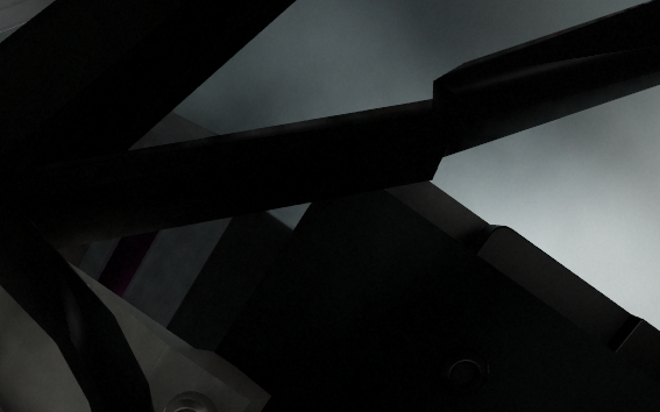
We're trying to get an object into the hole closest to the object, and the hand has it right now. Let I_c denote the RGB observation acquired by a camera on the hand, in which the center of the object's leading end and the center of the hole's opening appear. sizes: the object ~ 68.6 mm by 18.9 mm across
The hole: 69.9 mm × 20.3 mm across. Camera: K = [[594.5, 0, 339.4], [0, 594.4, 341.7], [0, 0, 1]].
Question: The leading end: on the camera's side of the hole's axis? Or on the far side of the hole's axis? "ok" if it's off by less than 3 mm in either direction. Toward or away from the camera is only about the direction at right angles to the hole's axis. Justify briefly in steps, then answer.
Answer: Leading end at x=193, y=298, hole at x=107, y=294
Gap along the axis ≈ 31.1 mm
Pushed straight in, it lands at x=112, y=239
Its miss has a component of 30.8 px towards the camera
Scale that way ≈ 1.46 px/mm
Offset = 30.8 / 1.46 = 21.1 mm
Answer: Camera's side
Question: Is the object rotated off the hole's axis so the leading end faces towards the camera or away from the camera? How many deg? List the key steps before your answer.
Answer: Leading end at x=193, y=298
10 mm back along its center line: x=219, y=317
If it were straight, that would be at x=220, y=317
The difference has a component of 0.7 px towards the camera
At about 0.91 px/mm, that's 0.7 / 0.91 = 0.8 mm
Its back end leans asin(0.8 / 10) = 5° that way, so its leading end points away from the camera
Answer: Away, 5°
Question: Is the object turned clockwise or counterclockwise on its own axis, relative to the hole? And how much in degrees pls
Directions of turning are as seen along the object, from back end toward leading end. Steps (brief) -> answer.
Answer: Across its leading end, its midline runs from x=140, y=387 to x=252, y=202
Matched to the hole, that would run from x=141, y=387 to x=251, y=201
So it's rolled about 1° clockwise
Answer: Clockwise, 1°
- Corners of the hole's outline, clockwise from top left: x=140, y=202, x=172, y=207, x=79, y=371, x=40, y=383
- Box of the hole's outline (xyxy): [40, 202, 172, 383]
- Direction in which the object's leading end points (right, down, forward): [-0.80, -0.58, 0.15]
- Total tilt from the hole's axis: 4°
